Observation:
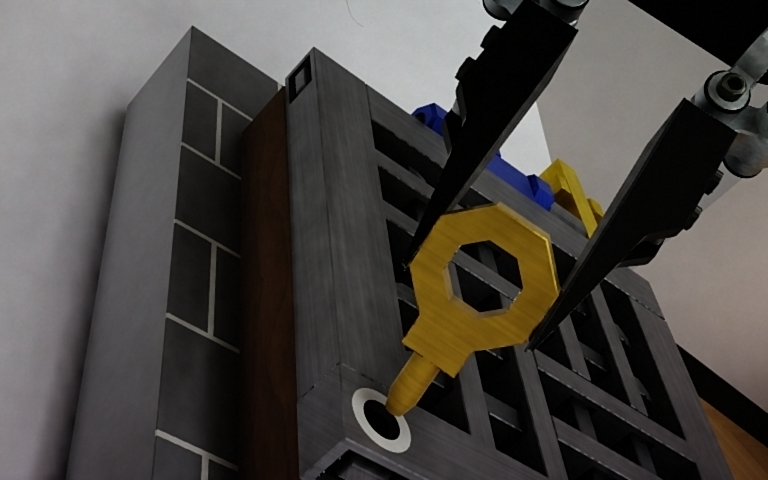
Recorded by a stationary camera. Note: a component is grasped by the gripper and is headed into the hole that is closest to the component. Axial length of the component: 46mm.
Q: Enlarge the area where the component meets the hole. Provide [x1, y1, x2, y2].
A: [290, 260, 510, 480]
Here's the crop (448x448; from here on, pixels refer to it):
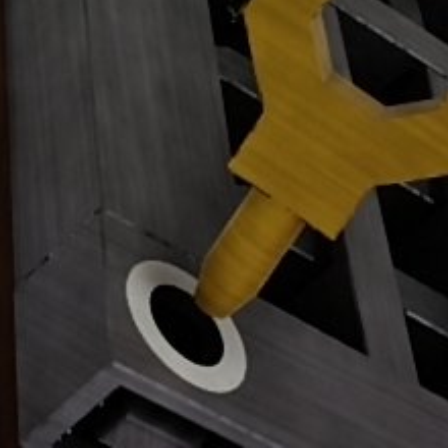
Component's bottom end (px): (208, 308)
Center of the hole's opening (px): (186, 325)
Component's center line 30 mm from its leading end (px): (381, 56)
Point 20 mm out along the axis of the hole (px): (327, 202)
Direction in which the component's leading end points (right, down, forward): [-0.53, 0.81, 0.26]
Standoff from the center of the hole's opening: 3 mm
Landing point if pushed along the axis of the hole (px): (188, 326)
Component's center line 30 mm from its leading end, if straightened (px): (427, 118)

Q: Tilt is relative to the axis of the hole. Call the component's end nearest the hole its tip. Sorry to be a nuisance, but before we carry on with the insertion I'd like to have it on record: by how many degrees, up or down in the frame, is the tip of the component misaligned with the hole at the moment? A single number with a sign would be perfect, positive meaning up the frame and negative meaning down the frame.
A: -14°

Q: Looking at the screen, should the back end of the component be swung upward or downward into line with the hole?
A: downward

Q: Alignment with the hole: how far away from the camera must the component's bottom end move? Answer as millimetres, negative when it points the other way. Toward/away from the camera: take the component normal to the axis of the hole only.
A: 0

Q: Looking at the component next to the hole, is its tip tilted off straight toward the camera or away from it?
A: Its tip is tilted off toward the camera.

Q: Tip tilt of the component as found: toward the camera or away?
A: As found, the tip is tilted 8° toward the camera.
